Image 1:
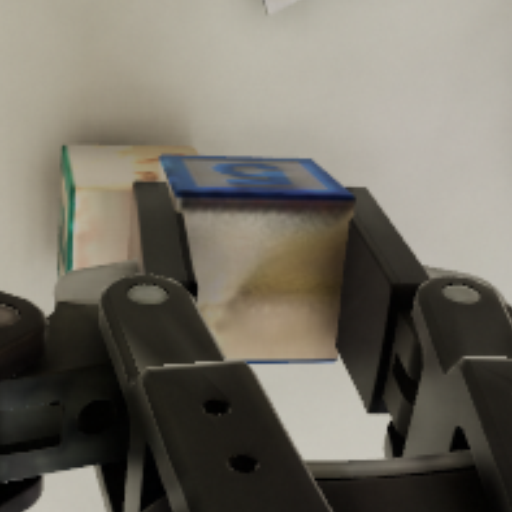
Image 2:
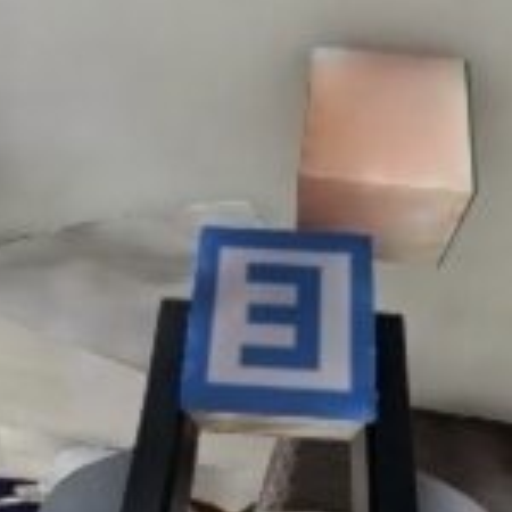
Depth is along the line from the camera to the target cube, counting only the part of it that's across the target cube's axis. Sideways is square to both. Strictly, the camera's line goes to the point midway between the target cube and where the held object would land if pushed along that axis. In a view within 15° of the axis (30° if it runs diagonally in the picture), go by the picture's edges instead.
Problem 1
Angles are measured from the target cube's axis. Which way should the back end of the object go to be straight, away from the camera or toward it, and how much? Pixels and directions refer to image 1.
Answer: Away from the camera, 7 degrees.

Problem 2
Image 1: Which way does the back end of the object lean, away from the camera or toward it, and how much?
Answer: Toward the camera, 7 degrees.

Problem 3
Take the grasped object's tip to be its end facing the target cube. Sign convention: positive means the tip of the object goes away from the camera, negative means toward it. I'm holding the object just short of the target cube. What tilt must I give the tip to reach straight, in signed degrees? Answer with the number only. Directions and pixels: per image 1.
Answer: -7

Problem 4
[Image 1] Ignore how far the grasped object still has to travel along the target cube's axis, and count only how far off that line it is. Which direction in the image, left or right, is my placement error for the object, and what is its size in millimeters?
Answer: Right, 17.2 mm

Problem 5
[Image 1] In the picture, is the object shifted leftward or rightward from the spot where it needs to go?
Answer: It's shifted rightward.
